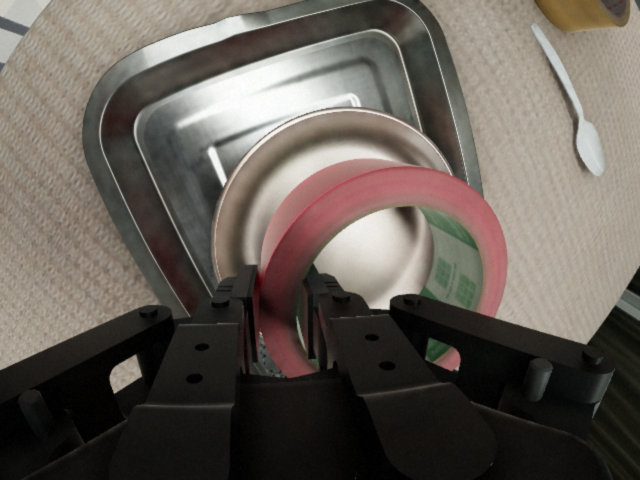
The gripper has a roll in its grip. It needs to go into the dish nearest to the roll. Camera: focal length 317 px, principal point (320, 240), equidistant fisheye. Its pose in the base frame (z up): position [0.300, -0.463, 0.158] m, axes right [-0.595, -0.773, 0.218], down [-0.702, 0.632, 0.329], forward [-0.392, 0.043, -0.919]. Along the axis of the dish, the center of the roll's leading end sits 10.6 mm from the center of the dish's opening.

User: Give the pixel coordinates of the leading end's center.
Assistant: (366, 264)

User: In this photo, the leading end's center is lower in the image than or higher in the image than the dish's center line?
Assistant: Lower

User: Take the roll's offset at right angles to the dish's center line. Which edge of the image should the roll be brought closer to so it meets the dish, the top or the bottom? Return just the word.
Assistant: top

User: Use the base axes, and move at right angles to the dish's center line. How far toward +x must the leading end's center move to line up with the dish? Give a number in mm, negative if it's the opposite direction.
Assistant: 6.5

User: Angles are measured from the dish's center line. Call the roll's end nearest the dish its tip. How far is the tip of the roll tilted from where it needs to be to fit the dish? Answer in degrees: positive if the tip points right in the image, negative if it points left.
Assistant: +4°

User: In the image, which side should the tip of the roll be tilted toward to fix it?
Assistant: Left

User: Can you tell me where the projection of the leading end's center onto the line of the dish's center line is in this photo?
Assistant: (358, 255)

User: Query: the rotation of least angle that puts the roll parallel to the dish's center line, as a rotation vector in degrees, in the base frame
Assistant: [2, -4, 0]

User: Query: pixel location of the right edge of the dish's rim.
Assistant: (458, 238)

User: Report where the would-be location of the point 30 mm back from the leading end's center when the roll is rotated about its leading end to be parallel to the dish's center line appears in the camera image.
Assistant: (391, 293)

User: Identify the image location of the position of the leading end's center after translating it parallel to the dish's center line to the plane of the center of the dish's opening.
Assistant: (359, 256)

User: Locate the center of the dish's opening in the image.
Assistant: (351, 247)

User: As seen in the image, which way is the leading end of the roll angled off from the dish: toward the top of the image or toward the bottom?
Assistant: bottom

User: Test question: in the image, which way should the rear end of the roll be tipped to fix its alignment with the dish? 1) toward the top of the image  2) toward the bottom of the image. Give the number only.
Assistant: 2

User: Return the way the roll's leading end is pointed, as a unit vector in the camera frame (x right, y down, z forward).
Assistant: [-0.16, -0.30, 0.94]

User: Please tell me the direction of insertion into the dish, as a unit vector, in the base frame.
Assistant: [0.00, 0.00, -1.00]

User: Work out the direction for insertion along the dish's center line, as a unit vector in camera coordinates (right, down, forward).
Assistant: [-0.22, -0.33, 0.92]

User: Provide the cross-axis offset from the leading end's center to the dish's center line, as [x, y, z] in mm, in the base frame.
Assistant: [6.5, 0.5, 0.0]
